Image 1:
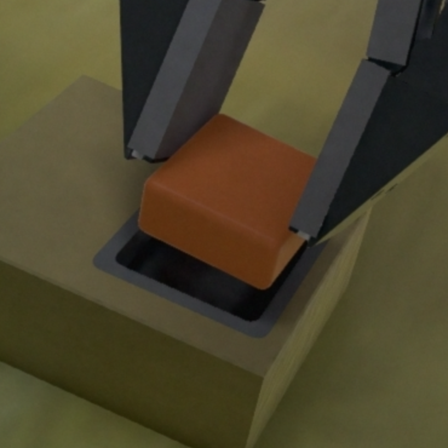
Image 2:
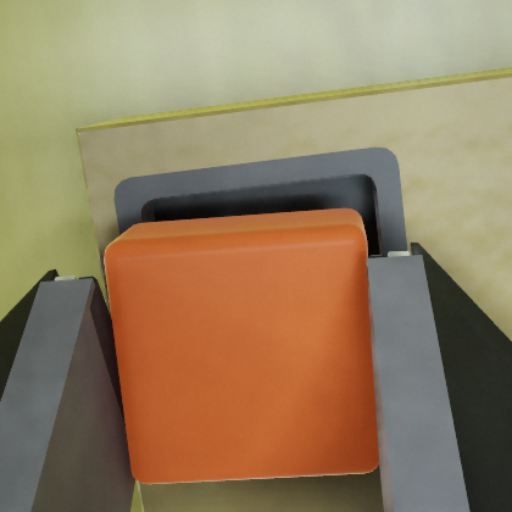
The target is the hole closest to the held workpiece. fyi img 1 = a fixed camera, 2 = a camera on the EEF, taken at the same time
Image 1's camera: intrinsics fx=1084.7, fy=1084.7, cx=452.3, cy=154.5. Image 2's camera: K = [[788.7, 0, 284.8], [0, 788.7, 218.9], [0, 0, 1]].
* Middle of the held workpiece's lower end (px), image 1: (235, 222)
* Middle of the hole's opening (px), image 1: (219, 245)
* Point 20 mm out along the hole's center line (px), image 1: (233, 177)
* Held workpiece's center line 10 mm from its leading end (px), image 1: (243, 188)
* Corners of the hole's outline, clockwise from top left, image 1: (187, 174), (317, 231), (255, 324), (110, 260)
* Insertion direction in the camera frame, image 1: [-0.27, 0.76, 0.59]
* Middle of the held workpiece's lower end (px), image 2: (254, 325)
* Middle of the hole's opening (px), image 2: (271, 300)
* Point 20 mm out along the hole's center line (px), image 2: (262, 348)
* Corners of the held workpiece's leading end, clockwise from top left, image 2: (129, 222), (360, 205), (375, 424), (155, 436)
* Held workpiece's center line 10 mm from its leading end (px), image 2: (246, 350)
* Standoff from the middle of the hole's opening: 7.4 mm
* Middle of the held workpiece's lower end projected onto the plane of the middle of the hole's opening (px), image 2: (258, 309)
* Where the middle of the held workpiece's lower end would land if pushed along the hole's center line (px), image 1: (229, 246)

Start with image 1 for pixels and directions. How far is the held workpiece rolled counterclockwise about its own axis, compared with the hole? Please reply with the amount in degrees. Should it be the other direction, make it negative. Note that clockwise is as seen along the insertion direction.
-3

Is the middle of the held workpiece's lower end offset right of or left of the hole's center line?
Right

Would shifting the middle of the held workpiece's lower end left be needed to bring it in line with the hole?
Yes

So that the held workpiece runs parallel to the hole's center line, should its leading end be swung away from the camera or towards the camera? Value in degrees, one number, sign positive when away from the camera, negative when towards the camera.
0

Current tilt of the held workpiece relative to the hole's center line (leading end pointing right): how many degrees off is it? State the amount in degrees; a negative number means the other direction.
-1

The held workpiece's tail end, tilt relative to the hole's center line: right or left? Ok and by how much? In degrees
Right, 1 degree

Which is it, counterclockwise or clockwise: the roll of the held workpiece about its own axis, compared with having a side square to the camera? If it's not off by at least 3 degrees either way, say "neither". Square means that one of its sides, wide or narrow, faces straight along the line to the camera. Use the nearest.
Clockwise
